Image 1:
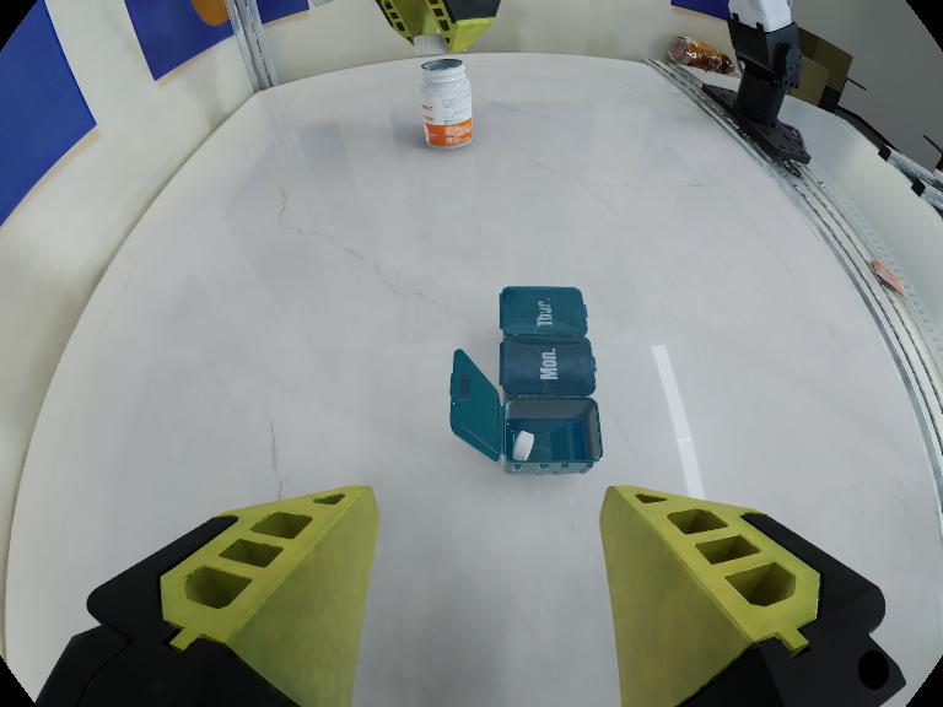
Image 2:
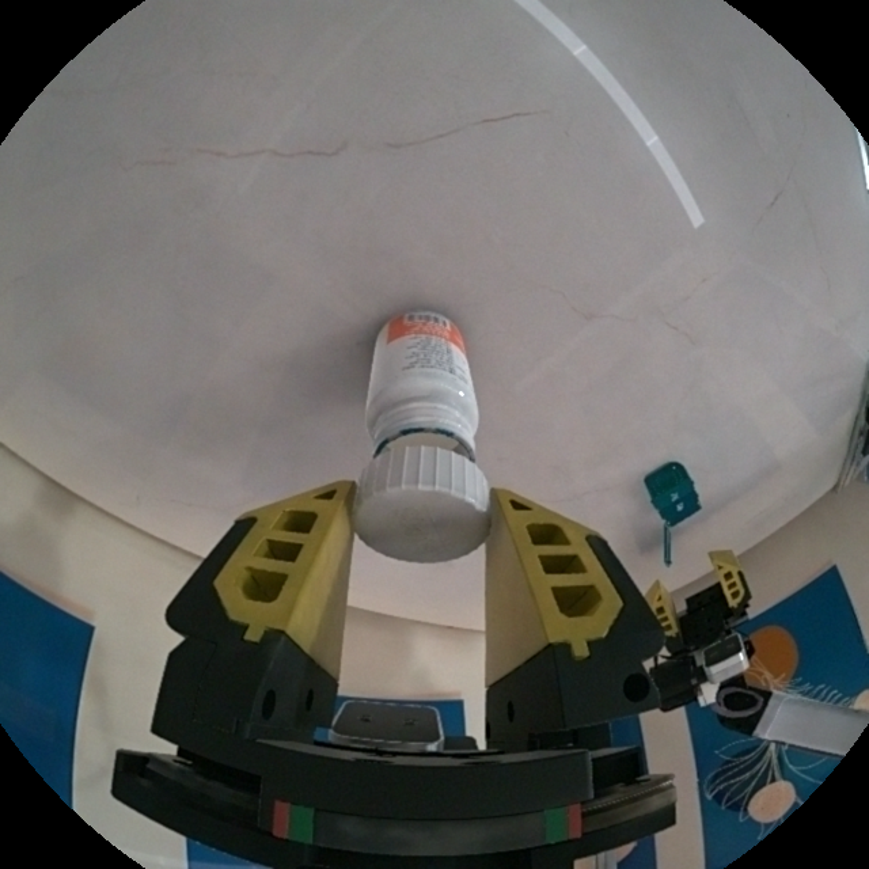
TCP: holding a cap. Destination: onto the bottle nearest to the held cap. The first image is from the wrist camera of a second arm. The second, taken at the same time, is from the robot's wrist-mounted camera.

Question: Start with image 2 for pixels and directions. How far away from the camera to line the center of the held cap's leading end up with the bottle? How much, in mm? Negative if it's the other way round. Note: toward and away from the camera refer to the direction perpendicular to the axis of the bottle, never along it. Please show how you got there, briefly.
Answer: Image 2: leading end at (423, 492), bottle at (423, 465)
Image 1: leading end at (441, 51), bottle at (442, 63)
Let g be the gap along the axis, d the offset away from image 2's camera, and s the offset to the right in image 2
s ≈ -0.6 mm
In image 2 it looks 8.8 mm out along the axis: 0.77 g + 0.64 d = 8.8
In image 1 it looks 11.5 mm out along the axis: 0.97 g - 0.16 d - 0.19 s = 11.5
Solving: g = 11.7 mm, d = -0.3 mm
=> 0.3
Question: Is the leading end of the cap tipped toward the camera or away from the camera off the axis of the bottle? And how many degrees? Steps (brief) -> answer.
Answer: If it were straight, the cap would be seen about 54° from end-on
It's seen about 51° from end-on
Its tail end leans 54 - 51 = 3° toward the camera, so its leading end points away from the camera
=> 3 degrees away
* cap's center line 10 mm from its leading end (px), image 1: (440, 40)
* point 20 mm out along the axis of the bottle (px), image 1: (440, 42)
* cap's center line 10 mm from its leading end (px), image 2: (421, 517)
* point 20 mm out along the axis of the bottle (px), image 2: (425, 514)
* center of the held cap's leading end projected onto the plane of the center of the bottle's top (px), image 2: (421, 464)
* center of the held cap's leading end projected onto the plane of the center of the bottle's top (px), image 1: (442, 63)
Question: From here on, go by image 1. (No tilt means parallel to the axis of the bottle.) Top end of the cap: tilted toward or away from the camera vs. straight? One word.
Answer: away
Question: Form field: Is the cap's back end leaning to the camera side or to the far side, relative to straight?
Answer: The back end leans 6° to the far side.
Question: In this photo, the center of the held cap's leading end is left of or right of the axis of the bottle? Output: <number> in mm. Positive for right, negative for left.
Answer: -0.1
